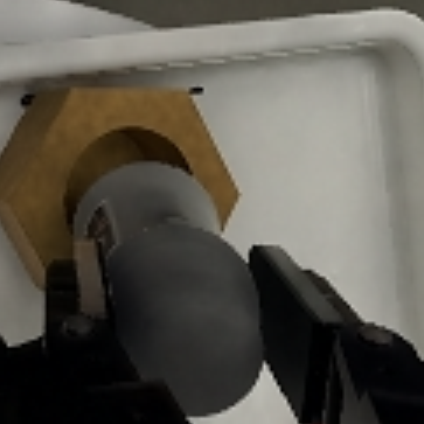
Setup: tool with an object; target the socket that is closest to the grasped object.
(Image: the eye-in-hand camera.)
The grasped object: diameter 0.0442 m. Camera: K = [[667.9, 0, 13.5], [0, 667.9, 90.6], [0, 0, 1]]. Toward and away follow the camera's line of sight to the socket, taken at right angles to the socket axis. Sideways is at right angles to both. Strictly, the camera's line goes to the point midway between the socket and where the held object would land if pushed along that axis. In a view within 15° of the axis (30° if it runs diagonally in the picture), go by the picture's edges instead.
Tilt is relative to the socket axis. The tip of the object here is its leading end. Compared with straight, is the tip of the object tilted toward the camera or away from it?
The tip is tilted 14.4° away from the camera.
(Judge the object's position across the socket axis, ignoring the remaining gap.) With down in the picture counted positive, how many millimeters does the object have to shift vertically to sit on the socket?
-7.8 mm
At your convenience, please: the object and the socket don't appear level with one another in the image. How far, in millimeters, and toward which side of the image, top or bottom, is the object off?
Toward the bottom, 7.8 mm
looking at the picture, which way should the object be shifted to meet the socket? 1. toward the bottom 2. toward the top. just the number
2
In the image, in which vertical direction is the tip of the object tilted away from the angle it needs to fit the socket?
Up
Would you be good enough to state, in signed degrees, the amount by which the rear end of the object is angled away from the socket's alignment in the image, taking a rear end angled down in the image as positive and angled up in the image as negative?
+16.7°
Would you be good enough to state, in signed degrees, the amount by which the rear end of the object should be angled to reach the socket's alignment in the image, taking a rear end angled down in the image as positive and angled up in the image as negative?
-16.7°
